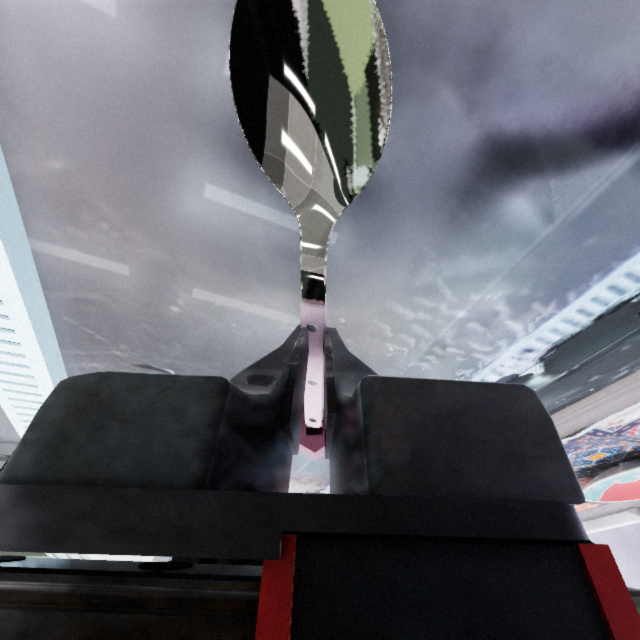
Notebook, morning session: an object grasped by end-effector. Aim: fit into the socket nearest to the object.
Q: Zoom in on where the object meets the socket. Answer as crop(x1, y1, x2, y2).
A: crop(240, 360, 340, 460)
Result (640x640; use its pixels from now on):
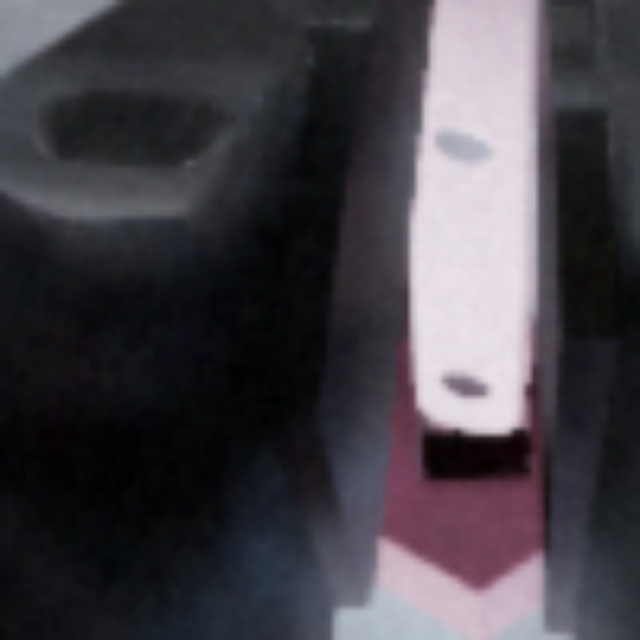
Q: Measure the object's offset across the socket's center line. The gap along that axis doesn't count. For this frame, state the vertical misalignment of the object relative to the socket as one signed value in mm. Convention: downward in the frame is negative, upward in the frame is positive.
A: +3.7 mm
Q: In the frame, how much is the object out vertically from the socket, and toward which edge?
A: 3.7 mm, toward the top edge
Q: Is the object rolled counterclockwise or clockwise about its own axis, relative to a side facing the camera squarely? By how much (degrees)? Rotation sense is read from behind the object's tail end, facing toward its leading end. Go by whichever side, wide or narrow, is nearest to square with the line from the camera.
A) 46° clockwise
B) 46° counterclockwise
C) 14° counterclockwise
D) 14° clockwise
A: D
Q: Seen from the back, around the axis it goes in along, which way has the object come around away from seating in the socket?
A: Clockwise
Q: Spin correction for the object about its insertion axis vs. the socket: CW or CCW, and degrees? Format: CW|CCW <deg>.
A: CCW 15
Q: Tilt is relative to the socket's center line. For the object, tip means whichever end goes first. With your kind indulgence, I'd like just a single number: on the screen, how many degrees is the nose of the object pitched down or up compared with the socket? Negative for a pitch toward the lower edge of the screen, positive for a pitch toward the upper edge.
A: -12°
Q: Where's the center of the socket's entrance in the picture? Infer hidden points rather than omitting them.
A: (475, 438)
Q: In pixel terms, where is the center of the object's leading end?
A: (474, 401)
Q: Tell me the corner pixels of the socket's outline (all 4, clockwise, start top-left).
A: (418, 400), (530, 396), (533, 477), (419, 481)
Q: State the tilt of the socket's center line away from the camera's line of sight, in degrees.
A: 13
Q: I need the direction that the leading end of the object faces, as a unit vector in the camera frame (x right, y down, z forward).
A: [-0.01, 0.71, 0.70]
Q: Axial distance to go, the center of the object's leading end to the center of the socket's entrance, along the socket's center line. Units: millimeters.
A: Hard to tell when looking along the axis: probably 0 to 14 mm. A side view would help.
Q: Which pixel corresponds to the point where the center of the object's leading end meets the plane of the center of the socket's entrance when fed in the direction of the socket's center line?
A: (474, 404)
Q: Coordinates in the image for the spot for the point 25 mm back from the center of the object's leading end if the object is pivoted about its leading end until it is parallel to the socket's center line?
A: (471, 338)
